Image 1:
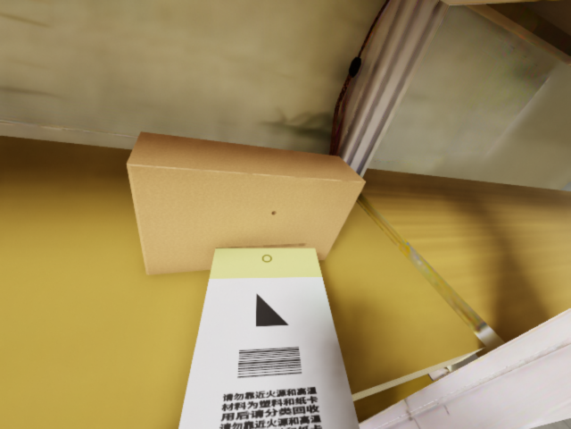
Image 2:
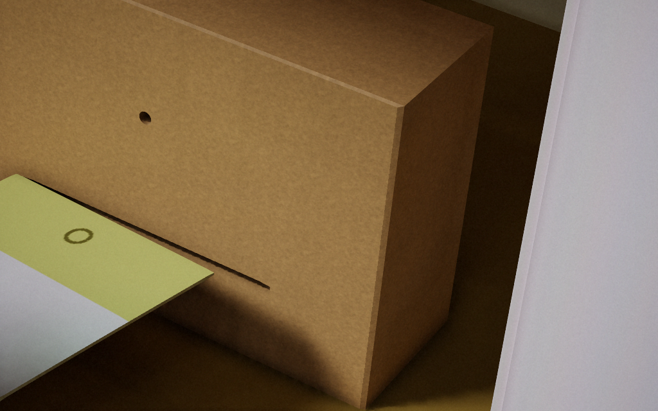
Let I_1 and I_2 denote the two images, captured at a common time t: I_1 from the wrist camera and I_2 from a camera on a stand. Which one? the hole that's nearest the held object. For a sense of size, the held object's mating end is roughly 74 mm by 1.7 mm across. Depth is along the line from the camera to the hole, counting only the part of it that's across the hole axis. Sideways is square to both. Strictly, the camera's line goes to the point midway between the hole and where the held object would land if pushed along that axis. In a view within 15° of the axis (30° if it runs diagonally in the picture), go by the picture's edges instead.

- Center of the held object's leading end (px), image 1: [266, 248]
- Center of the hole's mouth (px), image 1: [264, 246]
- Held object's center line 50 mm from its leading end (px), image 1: [268, 314]
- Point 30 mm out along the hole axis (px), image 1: [274, 277]
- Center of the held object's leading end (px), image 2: [110, 221]
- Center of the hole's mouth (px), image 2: [142, 234]
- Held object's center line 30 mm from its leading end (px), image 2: [12, 275]
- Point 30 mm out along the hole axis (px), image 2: [67, 295]
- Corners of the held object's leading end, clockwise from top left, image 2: [22, 175], [206, 267], [207, 271], [22, 179]
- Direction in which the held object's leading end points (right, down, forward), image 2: [0.69, -0.42, 0.60]
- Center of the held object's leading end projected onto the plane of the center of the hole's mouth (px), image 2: [134, 202]
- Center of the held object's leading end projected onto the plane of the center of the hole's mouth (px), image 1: [263, 239]

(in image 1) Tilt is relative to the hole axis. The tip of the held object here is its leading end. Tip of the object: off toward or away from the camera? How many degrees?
Away, 3°

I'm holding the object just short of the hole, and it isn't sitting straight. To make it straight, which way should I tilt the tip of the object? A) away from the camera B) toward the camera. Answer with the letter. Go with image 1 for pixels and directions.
B

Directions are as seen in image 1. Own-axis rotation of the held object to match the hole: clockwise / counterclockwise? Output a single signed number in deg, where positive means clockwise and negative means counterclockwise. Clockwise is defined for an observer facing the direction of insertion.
9

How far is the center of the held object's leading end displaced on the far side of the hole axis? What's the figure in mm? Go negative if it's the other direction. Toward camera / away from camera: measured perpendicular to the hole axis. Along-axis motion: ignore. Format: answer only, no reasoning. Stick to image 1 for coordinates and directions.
-9.2

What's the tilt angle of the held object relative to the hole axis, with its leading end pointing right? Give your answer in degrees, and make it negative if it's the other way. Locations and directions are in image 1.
12
